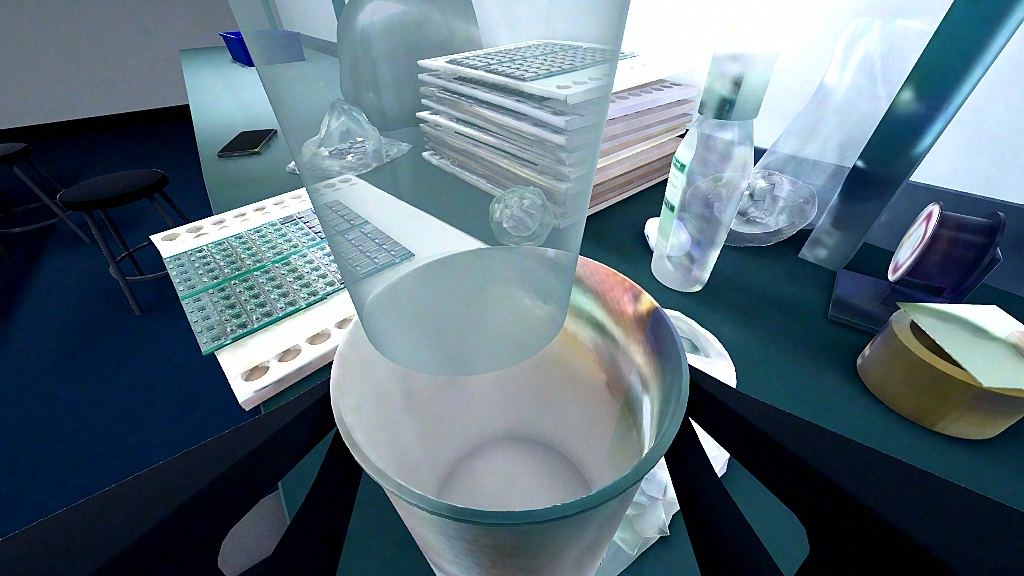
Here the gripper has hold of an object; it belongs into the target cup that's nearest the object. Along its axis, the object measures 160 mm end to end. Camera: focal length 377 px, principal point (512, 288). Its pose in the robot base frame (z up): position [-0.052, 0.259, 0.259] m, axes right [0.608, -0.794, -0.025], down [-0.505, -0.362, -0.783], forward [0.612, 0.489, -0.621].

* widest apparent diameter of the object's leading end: 206 px
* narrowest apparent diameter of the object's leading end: 126 px
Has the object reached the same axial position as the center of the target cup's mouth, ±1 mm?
no
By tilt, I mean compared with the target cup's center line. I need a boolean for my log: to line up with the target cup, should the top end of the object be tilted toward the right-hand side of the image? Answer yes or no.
no
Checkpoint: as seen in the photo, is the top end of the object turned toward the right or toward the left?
right
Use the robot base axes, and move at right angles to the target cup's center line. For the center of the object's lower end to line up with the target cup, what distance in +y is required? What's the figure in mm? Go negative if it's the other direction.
-12.5
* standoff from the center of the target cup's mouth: 7.3 mm
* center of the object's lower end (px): (467, 299)
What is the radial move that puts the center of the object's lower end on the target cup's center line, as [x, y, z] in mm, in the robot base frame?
[1.5, -12.5, 0.0]
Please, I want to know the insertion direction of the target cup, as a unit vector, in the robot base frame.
[0.00, 0.00, -1.00]
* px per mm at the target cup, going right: 3.9
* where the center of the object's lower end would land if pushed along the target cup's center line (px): (469, 319)
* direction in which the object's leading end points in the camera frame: [0.00, 0.81, 0.59]
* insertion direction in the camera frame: [0.03, 0.78, 0.62]
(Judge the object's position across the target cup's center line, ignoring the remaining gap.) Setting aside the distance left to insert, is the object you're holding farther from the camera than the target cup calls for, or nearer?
Farther
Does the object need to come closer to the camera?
Yes.
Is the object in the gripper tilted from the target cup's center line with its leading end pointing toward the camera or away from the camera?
toward
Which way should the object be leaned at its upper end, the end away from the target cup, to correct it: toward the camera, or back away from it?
Toward the camera
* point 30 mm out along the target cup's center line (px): (505, 235)
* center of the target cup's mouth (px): (509, 336)
